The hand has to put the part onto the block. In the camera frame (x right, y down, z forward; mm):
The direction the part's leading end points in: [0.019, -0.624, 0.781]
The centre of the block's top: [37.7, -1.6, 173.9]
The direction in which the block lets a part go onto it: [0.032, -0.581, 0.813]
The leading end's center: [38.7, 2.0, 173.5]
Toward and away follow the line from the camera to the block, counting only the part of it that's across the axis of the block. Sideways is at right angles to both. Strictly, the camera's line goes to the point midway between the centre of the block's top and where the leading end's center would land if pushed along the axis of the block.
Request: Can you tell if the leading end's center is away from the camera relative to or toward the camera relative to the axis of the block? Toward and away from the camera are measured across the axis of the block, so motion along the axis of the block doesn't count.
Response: away

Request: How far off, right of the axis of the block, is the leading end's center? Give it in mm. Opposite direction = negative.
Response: +0.2

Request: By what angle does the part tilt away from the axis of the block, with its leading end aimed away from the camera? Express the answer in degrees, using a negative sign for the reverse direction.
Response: -3
